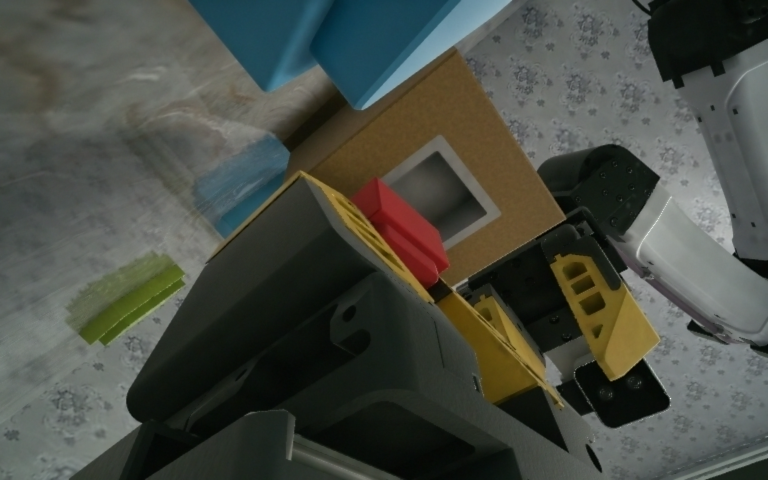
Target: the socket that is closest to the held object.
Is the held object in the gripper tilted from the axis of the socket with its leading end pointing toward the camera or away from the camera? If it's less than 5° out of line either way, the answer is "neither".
neither
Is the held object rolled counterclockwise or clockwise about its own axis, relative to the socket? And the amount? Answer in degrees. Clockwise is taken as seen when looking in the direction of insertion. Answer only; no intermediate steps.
Counterclockwise, 5.2°
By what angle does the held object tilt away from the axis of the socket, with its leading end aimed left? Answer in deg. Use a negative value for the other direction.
+0.8
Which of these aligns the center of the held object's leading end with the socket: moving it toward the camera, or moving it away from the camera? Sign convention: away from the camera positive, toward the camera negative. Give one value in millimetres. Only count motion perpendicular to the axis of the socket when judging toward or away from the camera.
+6.1
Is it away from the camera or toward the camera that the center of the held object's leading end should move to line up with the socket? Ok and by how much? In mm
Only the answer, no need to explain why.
Away, 6.1 mm
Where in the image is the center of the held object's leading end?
(375, 233)
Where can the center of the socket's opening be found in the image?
(425, 210)
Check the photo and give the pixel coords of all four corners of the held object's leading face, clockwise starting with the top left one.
(309, 236), (375, 175), (439, 231), (375, 282)
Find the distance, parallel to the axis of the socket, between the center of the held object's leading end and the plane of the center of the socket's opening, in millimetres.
17.2 mm
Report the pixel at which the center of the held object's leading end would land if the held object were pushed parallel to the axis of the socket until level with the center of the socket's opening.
(372, 207)
